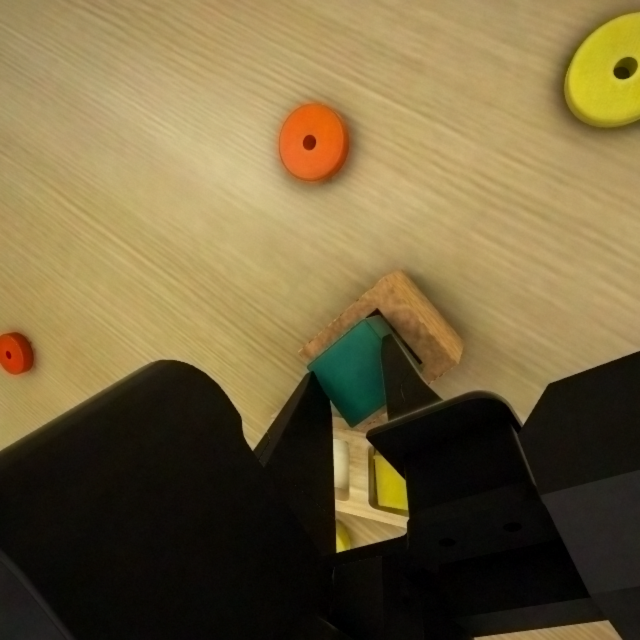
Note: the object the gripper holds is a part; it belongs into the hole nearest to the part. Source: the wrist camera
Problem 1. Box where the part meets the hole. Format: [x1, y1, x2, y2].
[280, 270, 480, 470]
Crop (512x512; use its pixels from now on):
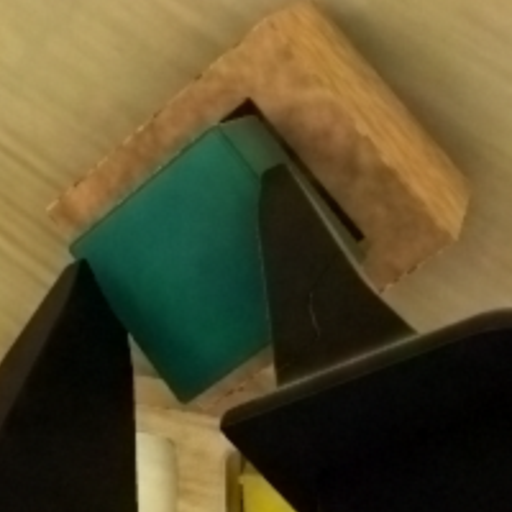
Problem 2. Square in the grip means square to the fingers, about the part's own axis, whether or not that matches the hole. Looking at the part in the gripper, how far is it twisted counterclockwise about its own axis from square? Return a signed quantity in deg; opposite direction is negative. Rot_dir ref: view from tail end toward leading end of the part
12
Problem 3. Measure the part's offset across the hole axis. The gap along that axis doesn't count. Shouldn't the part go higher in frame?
Yes
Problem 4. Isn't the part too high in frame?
No
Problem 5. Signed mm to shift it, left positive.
1.6 mm
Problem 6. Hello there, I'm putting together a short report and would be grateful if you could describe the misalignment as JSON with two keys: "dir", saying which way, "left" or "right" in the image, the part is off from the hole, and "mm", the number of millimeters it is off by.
{"dir": "right", "mm": 1.6}
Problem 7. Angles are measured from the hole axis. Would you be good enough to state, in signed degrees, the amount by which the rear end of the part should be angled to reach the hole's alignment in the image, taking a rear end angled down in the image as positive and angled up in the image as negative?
+7°
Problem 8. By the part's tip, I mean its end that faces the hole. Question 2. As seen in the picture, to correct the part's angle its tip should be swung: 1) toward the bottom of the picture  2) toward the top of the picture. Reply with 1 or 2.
2
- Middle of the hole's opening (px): (235, 227)
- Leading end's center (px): (239, 240)
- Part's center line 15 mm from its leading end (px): (215, 256)
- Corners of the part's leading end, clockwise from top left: (119, 223), (254, 112), (371, 258), (224, 364)
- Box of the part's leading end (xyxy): [119, 112, 371, 364]
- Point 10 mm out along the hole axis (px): (219, 244)
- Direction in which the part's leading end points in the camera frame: [0.39, -0.08, 0.92]
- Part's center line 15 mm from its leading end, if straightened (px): (214, 267)
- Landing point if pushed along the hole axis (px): (243, 235)
